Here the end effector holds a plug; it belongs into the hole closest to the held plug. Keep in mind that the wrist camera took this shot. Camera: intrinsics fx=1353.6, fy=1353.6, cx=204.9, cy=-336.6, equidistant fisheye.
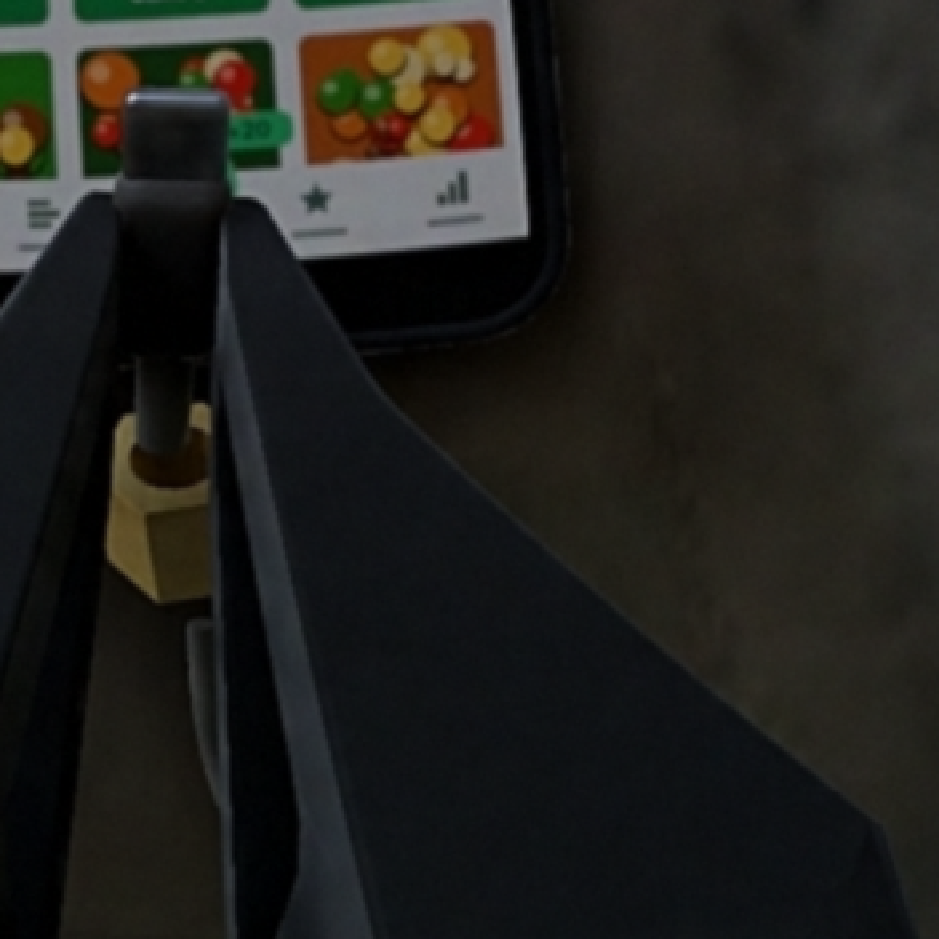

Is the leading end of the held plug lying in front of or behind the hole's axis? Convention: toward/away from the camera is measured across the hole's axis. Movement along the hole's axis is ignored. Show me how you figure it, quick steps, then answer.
Leading end at (162, 436), hole at (174, 456)
Gap along the axis ≈ 5.8 mm
Pushed straight in, it lands at (168, 478)
Its miss has a component of 20.7 px toward the viewer
Scale that way ≈ 7.65 px/mm
Offset = 20.7 / 7.65 = 2.7 mm
Answer: In front
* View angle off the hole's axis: 43°
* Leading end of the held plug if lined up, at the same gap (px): (169, 414)
